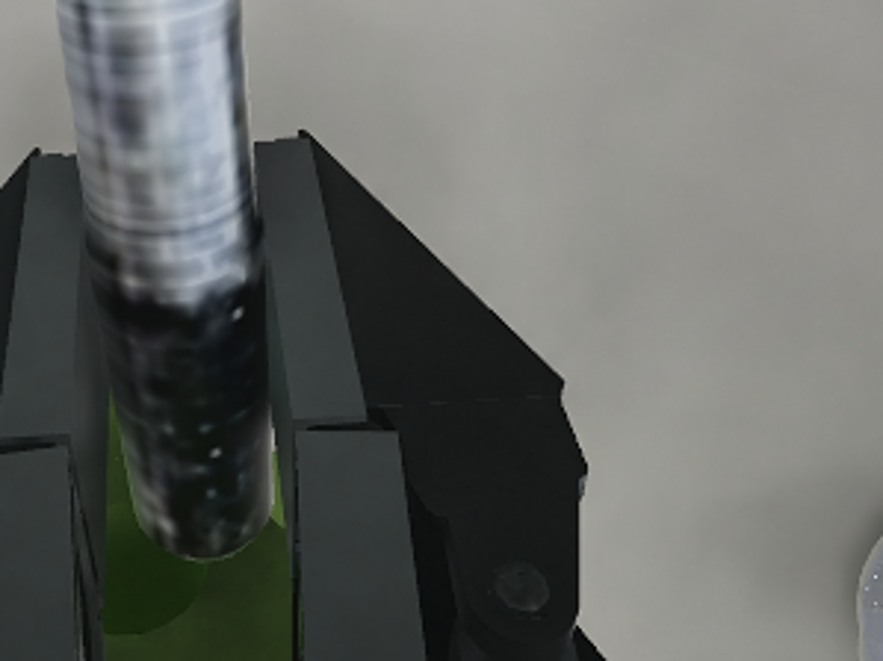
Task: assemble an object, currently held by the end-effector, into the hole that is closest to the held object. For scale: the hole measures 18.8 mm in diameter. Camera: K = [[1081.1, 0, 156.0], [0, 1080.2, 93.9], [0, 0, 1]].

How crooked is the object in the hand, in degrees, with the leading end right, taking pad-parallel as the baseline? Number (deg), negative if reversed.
1
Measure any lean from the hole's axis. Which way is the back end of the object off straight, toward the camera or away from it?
Away from the camera, by 2°.
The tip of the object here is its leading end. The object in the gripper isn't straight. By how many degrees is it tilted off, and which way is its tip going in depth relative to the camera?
2°, tip toward the camera
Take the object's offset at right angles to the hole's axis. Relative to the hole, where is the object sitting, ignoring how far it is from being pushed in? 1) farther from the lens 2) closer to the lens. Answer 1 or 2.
1
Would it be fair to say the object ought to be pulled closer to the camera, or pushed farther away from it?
pulled
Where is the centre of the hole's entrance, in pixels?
(129, 564)
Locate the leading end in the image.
(205, 516)
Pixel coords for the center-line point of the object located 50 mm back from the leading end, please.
(166, 159)
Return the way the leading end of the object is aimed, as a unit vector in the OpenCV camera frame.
[0.10, 0.89, 0.44]
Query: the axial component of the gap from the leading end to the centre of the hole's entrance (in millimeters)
3 mm
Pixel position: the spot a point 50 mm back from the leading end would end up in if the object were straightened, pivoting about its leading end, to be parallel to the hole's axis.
(162, 166)
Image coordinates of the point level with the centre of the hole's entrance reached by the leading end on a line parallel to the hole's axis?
(207, 534)
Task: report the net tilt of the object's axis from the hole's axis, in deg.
2°
